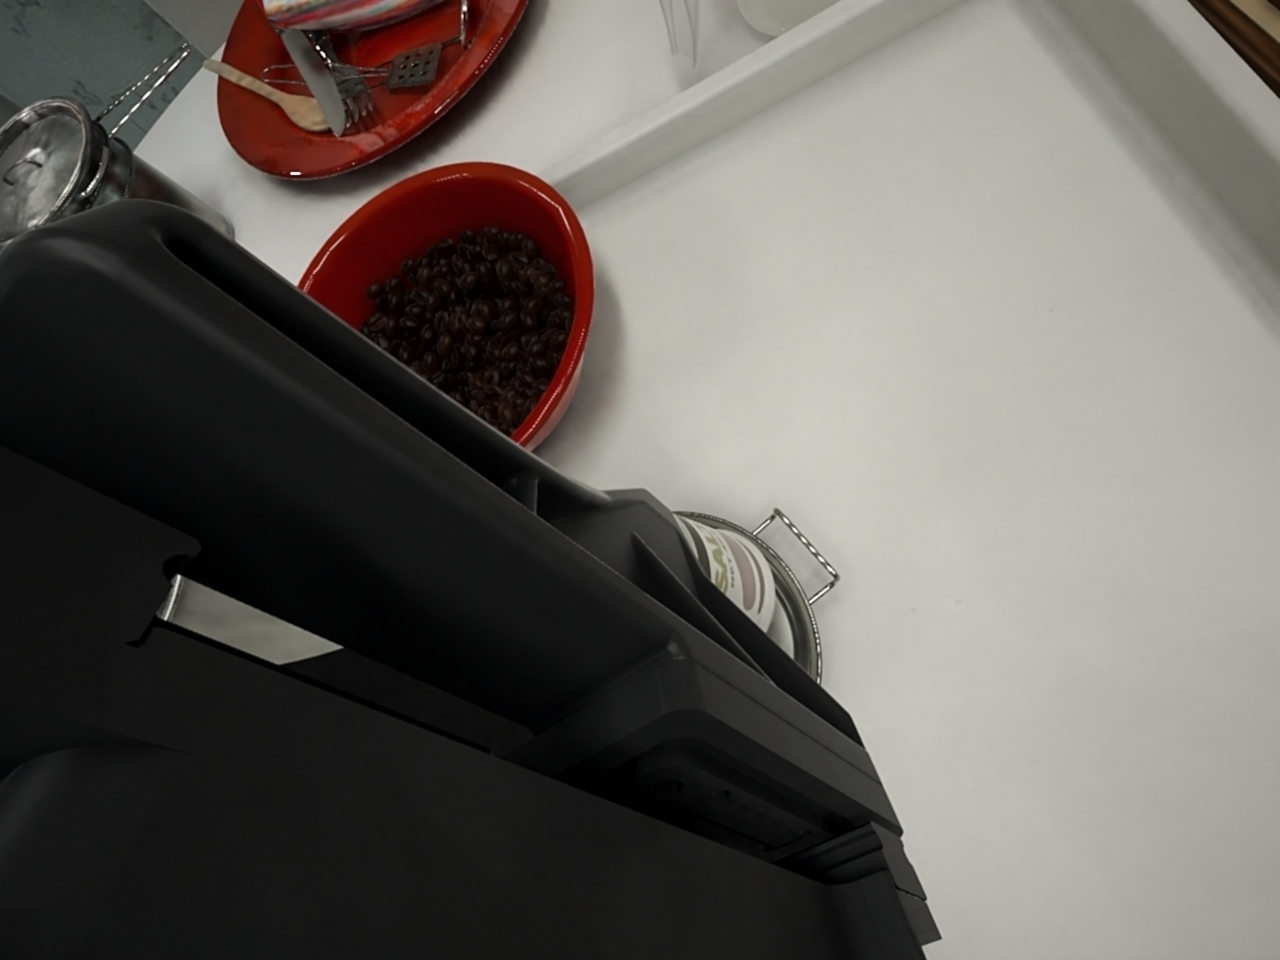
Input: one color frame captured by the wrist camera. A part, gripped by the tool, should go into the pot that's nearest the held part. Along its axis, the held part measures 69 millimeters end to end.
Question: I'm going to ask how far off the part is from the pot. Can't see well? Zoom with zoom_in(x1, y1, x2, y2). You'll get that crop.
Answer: zoom_in(420, 300, 1080, 960)
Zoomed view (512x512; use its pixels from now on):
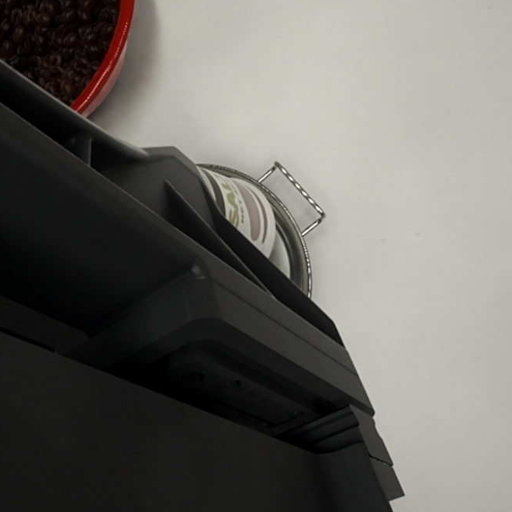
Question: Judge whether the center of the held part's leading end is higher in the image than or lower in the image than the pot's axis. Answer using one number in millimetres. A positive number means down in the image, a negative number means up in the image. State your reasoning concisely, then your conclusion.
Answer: Leading end at (225,229), pot at (195,272)
Gap along the axis ≈ 7.5 mm
Pushed straight in, it lands at (228,230)
Its miss has a component of 42.2 px up in the image
Scale that way ≈ 2.31 px/mm
Offset = 42.2 / 2.31 = 18.3 mm
Final answer: -18.3
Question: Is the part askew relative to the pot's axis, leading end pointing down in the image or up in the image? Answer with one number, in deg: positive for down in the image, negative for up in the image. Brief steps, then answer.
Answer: Leading end at (225,229)
10 mm back along its center line: (214,226)
If it were straight, that would be at (221,228)
The difference has a component of 2.4 px up in the image
At about 2.47 px/mm, that's 2.4 / 2.47 = 1.0 mm
Its back end leans asin(1.0 / 10) = 6° that way, so its leading end points down in the image
Final answer: 6
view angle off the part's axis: 27 degrees
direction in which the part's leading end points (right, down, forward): [0.55, 0.29, 0.79]
